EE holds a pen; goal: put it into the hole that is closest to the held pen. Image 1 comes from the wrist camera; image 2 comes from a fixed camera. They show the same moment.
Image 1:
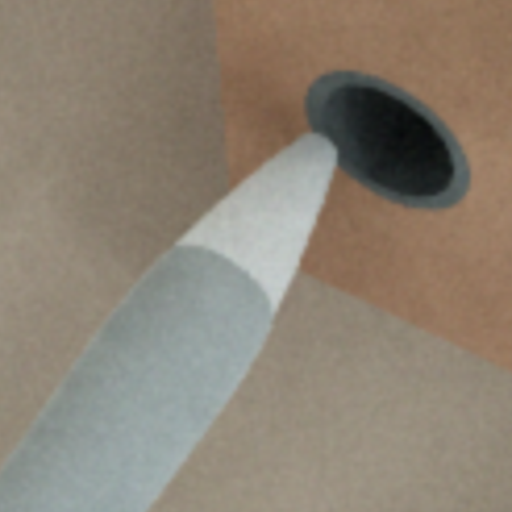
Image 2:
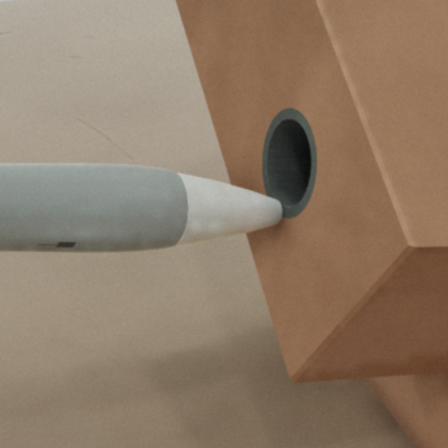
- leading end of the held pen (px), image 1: (320, 146)
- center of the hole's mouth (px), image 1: (386, 141)
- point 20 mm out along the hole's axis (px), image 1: (246, 328)
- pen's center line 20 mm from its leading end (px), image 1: (188, 330)
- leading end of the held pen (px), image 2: (276, 211)
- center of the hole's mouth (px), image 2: (288, 162)
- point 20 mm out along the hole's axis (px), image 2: (148, 160)
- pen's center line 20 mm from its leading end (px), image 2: (139, 209)
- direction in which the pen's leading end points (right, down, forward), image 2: [0.87, 0.05, 0.48]
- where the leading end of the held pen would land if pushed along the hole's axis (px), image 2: (278, 211)
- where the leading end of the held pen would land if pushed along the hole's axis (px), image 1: (322, 143)
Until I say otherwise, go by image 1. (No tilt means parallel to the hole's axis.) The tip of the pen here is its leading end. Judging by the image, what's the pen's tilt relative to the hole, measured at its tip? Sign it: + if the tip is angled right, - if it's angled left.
-2°
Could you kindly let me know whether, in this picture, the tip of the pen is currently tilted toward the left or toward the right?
The tip is tilted toward the left.
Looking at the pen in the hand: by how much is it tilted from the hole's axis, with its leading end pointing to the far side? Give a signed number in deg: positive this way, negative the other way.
1
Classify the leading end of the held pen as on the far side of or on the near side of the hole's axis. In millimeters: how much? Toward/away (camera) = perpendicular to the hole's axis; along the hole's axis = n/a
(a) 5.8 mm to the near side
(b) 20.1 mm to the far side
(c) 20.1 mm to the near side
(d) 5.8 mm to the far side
d
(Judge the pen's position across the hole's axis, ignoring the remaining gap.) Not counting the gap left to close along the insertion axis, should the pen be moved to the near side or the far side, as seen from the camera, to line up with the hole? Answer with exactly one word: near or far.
near
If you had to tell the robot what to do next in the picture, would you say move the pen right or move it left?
I'd say move it right.
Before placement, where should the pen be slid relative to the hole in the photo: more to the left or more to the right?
It should be slid more to the right.
